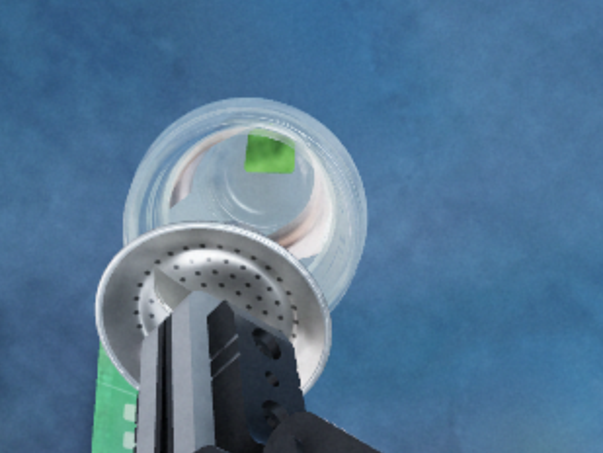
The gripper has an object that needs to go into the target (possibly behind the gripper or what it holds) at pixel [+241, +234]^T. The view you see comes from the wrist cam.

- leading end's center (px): [233, 261]
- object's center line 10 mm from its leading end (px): [225, 284]
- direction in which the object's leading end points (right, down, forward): [0.15, -0.49, 0.86]
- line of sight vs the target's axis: 9°

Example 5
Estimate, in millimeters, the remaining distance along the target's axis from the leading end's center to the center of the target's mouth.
Unclear when looking along the axis: probably 0 to 14 mm. A look from the side would settle it.
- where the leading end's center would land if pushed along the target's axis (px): [234, 256]
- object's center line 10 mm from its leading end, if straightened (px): [230, 269]

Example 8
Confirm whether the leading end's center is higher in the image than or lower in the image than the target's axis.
lower

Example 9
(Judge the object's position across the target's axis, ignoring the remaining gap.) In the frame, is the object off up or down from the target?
down

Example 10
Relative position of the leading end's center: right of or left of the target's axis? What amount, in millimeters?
1.5 mm left

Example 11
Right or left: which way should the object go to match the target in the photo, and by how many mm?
Right, 1.5 mm

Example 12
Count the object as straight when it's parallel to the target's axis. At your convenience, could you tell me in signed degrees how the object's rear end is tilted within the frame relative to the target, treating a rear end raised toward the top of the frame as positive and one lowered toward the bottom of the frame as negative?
-19°

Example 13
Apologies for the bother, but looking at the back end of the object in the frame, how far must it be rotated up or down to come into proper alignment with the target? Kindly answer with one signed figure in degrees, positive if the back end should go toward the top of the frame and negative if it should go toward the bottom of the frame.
+19°

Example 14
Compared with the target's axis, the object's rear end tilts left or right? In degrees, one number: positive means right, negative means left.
-6
